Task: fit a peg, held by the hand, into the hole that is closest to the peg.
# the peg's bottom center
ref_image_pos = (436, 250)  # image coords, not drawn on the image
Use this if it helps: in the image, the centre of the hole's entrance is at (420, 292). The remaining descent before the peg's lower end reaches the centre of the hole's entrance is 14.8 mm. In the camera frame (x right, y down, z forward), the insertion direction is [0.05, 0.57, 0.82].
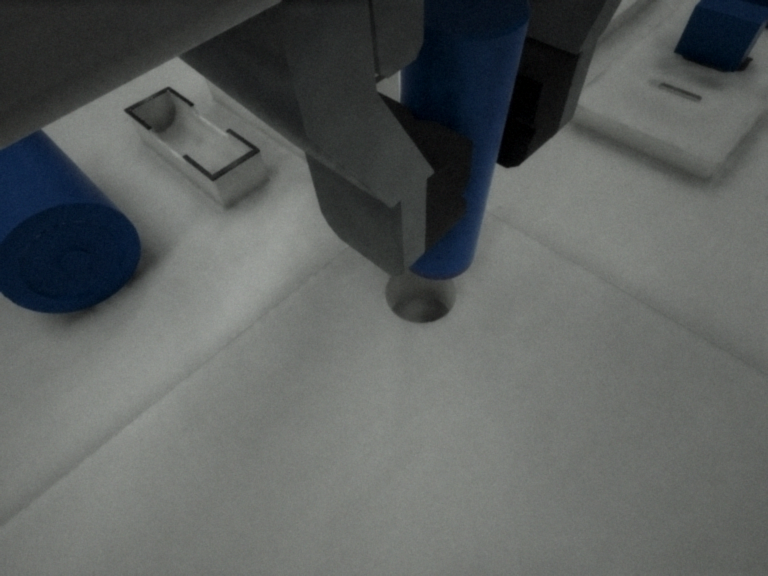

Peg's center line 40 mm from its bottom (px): (458, 77)
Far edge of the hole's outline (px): (422, 263)
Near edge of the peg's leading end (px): (435, 281)
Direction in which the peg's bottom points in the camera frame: [0.02, 0.54, 0.84]
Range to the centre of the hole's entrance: 11.2 cm
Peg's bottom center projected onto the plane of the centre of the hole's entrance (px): (433, 289)
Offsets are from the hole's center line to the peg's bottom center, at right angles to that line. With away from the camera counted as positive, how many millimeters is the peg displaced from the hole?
1 mm
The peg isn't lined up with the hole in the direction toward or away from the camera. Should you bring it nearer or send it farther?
Nearer
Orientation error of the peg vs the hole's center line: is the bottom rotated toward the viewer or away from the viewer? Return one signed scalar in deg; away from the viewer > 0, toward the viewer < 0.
2
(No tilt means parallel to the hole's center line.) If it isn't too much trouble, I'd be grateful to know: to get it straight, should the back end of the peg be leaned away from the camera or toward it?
Away
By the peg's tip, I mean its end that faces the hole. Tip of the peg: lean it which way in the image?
Right
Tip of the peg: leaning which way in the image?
Left
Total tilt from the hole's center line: 3 degrees
